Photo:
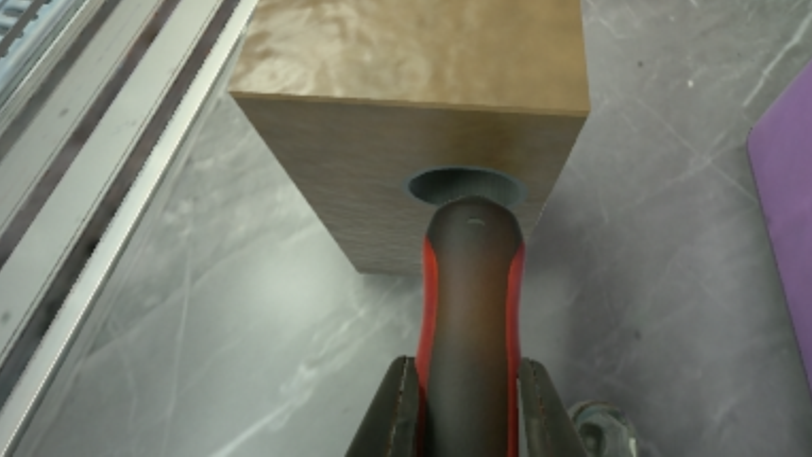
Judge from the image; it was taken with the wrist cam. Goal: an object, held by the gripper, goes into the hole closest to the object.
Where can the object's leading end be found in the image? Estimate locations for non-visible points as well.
(475, 199)

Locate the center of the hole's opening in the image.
(464, 191)

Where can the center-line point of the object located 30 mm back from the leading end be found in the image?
(468, 369)

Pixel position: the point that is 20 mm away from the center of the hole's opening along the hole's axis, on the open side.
(459, 298)

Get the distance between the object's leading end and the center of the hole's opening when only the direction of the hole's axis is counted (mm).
1 mm

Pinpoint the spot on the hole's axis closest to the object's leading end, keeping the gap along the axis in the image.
(464, 195)

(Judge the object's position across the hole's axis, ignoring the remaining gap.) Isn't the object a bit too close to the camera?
No

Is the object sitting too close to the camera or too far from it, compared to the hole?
Too far

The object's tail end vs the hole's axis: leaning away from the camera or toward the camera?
Away

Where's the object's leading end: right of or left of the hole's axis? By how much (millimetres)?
Right, 2 mm
